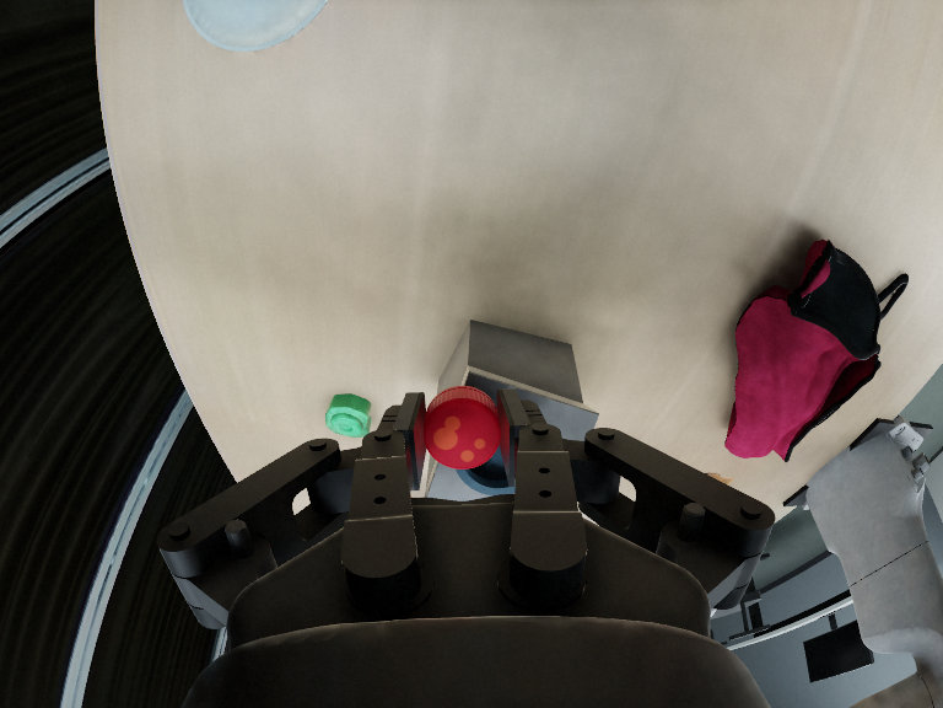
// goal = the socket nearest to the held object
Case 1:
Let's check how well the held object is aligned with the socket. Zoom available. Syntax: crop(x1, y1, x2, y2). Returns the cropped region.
crop(310, 310, 550, 550)
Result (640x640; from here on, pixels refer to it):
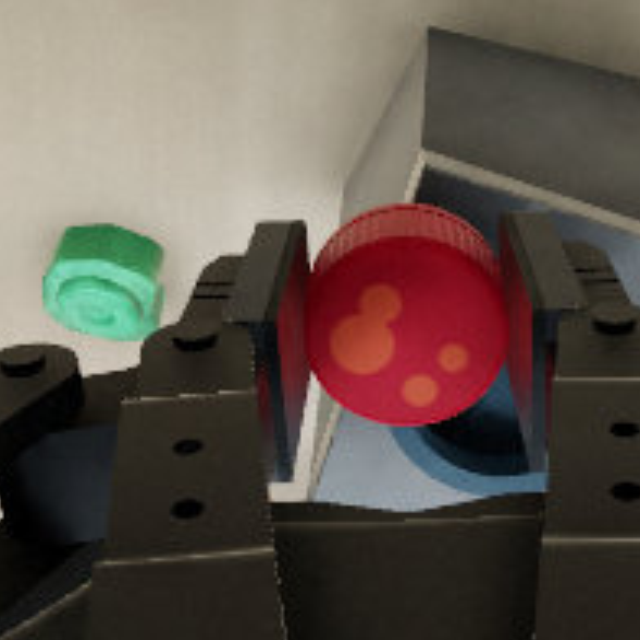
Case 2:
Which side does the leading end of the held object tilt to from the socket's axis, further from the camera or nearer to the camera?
nearer
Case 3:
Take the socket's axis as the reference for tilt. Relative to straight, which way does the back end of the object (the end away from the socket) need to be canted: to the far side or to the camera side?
Camera side
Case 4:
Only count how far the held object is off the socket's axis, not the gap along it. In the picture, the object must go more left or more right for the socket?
More right
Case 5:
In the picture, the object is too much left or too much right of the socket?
Too much left
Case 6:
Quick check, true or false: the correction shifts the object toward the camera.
False
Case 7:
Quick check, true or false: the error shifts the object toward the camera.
True
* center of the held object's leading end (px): (405, 296)
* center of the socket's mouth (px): (505, 381)
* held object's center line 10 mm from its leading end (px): (406, 322)
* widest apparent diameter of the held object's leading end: 195 px
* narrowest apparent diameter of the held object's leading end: 181 px
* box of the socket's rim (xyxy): [403, 282, 606, 476]
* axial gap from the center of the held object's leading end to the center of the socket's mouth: 5 mm
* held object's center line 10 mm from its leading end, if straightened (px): (406, 311)
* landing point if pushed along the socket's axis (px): (405, 288)
